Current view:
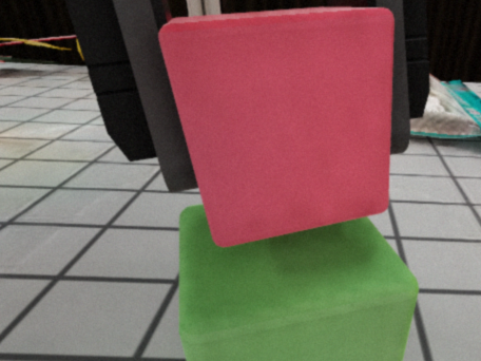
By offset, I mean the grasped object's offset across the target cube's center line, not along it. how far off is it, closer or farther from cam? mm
farther, 2.5 mm
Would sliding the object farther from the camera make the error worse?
Yes
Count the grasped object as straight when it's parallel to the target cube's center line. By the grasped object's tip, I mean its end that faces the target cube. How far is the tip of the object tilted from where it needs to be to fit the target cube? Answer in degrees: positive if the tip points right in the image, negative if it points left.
+6°
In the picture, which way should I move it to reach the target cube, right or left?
left
